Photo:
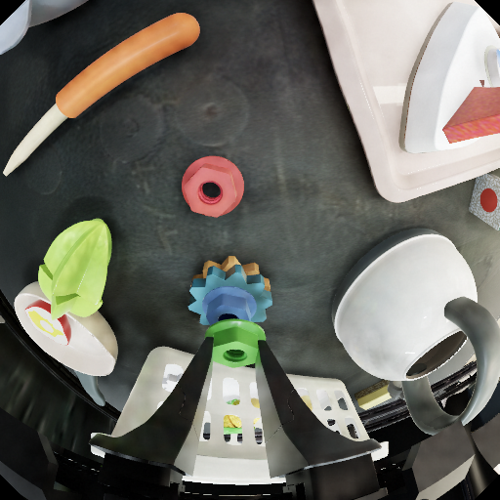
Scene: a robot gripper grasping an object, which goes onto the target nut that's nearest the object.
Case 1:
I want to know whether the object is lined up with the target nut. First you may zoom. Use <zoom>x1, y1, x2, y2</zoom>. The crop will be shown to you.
<zoom>170, 270, 280, 380</zoom>
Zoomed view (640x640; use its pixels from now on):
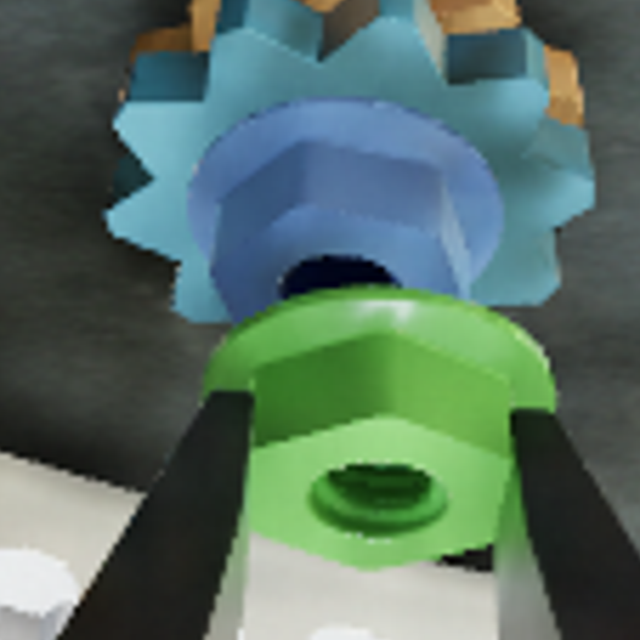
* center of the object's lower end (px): [378, 397]
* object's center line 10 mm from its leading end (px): [378, 481]
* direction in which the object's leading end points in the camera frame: [-0.04, -0.52, 0.85]
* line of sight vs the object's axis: 53°

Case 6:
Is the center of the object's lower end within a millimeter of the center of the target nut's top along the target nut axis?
no
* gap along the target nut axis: 10.4 mm
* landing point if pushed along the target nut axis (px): [380, 317]

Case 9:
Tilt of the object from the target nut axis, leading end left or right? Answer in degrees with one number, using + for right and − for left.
0

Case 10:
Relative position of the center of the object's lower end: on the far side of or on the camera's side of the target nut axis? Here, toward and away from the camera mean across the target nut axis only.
far side

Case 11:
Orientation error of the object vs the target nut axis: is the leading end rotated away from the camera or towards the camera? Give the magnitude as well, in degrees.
0°
